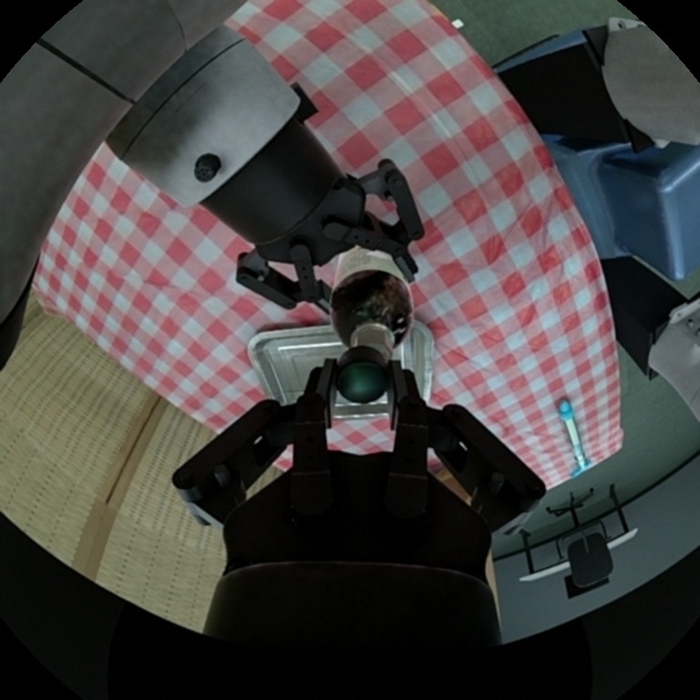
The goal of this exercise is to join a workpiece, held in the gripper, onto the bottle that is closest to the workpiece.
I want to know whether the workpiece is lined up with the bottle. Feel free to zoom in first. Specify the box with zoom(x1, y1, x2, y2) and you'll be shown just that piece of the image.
zoom(320, 320, 420, 420)
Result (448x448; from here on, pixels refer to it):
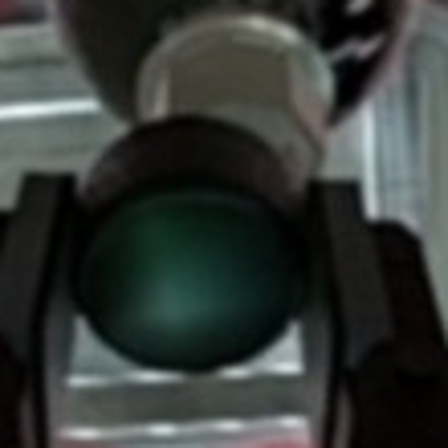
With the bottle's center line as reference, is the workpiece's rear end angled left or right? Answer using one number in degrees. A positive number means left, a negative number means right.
0
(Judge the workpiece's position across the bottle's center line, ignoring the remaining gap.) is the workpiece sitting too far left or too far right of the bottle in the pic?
too far left
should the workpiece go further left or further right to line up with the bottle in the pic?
further right
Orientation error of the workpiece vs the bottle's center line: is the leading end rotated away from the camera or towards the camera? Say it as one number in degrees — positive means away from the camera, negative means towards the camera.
11
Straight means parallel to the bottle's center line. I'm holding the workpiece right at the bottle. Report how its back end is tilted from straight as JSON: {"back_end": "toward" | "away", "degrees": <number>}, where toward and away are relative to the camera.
{"back_end": "toward", "degrees": 11}
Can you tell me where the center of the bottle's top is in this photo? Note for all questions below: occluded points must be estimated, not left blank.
[238, 164]
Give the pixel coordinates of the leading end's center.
[191, 213]
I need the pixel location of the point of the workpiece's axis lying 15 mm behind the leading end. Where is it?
[189, 276]
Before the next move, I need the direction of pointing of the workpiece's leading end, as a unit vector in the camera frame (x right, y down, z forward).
[0.05, -0.46, 0.89]
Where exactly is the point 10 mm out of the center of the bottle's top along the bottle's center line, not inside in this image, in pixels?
[239, 212]
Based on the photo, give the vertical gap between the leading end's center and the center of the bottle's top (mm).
10.5 mm
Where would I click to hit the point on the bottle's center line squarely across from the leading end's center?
[239, 214]
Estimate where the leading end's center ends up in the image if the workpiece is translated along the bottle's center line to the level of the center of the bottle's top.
[191, 163]
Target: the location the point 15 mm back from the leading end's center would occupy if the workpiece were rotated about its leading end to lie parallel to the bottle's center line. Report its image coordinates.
[190, 294]
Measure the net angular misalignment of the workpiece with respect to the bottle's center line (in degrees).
11°
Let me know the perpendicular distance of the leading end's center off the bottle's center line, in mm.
6.4 mm
